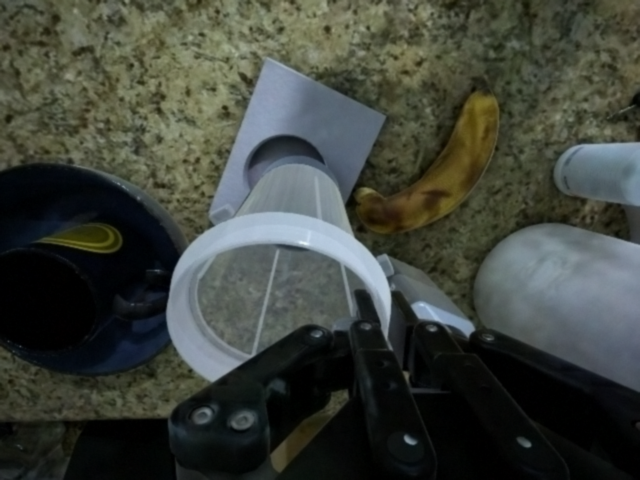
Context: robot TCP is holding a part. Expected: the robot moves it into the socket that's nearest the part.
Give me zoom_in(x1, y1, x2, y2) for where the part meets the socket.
zoom_in(130, 60, 490, 420)
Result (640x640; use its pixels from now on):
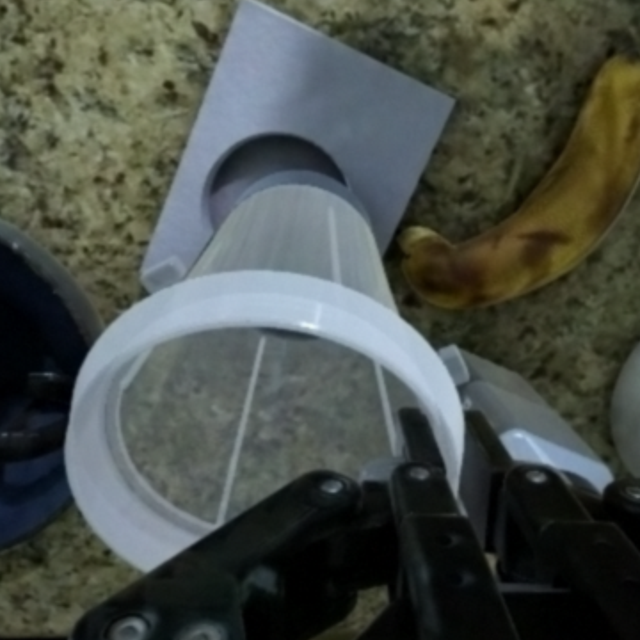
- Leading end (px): x=299, y=241
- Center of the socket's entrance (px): x=277, y=212
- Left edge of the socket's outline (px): x=200, y=212
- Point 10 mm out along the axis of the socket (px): x=276, y=213
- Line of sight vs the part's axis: 23 deg

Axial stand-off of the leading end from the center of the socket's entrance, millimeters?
Hard to tell from nearly end-on: probably 3 to 34 mm. A look from the side would settle it.
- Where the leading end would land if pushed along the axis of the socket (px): x=300, y=238
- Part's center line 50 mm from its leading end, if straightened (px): x=297, y=256
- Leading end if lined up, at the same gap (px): x=276, y=213

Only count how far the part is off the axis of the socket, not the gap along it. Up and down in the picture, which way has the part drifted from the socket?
Down

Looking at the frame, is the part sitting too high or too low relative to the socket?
Too low

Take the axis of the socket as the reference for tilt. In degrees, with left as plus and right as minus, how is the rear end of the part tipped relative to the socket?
+2°

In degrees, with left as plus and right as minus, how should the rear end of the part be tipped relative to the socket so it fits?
-2°

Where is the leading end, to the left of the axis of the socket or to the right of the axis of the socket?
Right

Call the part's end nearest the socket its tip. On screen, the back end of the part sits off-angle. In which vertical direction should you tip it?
Up

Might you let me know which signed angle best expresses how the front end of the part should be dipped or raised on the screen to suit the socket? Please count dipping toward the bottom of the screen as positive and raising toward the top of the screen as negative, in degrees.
+16°
